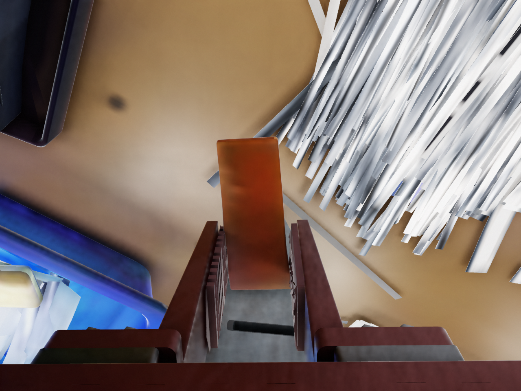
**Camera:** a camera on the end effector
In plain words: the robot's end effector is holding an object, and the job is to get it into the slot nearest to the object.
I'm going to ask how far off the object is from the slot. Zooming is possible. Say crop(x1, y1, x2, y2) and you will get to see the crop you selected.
crop(130, 111, 410, 391)
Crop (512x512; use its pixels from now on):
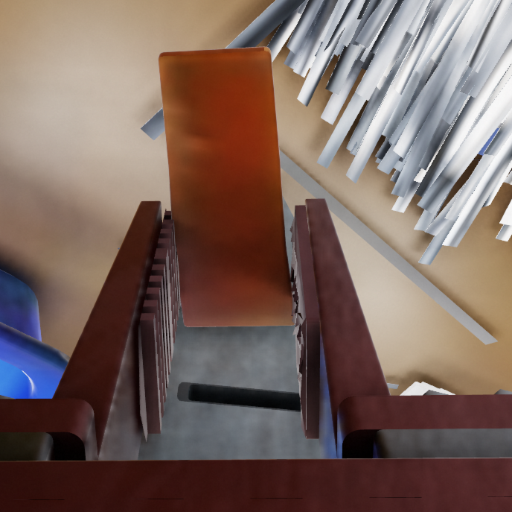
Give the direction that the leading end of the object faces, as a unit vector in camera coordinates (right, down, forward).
[0.07, 0.79, 0.62]
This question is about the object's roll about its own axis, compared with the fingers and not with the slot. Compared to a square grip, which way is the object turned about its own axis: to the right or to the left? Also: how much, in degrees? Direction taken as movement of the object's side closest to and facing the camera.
left, 1°
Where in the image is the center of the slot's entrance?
(247,397)
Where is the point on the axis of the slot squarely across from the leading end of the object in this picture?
(251,360)
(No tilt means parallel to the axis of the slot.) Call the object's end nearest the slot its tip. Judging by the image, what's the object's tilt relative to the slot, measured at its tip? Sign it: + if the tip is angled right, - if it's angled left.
7°
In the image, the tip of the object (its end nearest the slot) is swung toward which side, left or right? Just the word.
right
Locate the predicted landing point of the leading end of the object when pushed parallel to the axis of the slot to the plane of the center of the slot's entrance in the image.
(236,360)
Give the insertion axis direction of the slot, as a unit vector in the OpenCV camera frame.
[-0.06, 0.78, 0.62]
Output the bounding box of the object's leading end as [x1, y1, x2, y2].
[183, 317, 296, 329]
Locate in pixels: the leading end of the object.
(240,323)
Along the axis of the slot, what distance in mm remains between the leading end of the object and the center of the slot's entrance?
11.7 mm
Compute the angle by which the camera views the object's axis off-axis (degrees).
42°
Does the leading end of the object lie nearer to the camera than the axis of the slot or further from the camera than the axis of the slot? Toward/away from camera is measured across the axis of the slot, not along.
further
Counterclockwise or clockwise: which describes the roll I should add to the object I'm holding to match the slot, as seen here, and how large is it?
Clockwise, 2°.
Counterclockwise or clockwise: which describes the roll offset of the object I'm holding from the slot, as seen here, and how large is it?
Counterclockwise, 2°.
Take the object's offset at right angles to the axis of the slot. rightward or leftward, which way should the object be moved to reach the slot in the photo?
rightward
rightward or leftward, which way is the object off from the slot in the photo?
leftward
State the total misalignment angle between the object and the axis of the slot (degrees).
7°
